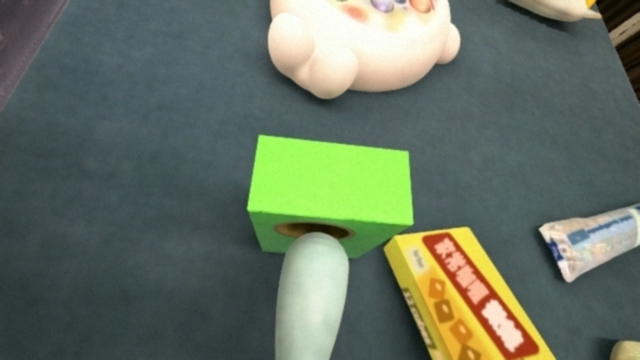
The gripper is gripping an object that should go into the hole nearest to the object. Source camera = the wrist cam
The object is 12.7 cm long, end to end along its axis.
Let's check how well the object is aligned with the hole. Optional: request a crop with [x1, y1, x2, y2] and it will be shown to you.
[220, 180, 400, 360]
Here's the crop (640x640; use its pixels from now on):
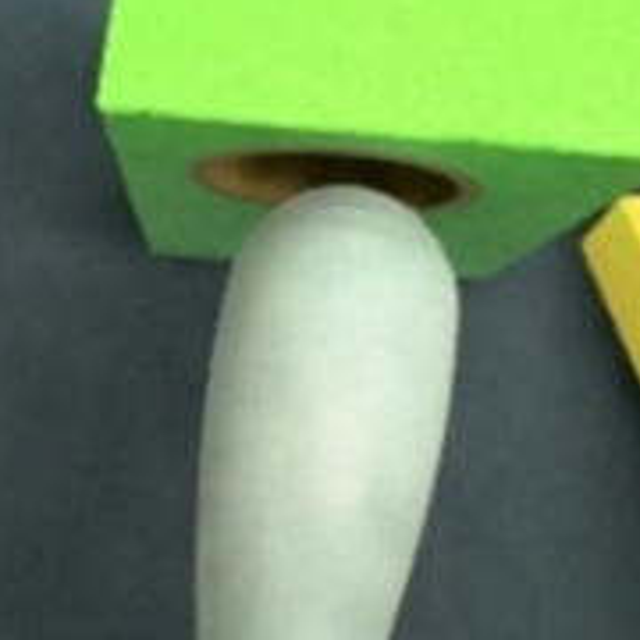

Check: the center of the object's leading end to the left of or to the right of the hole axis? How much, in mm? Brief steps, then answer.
Leading end at [359, 192], hole at [335, 184]
Gap along the axis ≈ 0.7 mm
Pushed straight in, it lands at [359, 187]
Its miss has a component of 24.1 px right
Scale that way ≈ 6.88 px/mm
Offset = 24.1 / 6.88 = 3.5 mm
Final answer: 3.5 mm right

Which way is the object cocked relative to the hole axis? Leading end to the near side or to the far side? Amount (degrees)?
8 degrees to the far side

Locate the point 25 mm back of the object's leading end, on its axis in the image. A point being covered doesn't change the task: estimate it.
[331, 368]

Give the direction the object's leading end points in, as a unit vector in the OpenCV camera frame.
[0.15, -0.85, 0.51]

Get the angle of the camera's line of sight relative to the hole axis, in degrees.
77

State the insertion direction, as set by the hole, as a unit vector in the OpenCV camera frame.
[0.05, -0.92, 0.39]

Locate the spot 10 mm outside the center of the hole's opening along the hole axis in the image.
[331, 254]

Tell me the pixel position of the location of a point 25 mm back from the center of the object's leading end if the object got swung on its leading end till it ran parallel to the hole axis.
[349, 374]
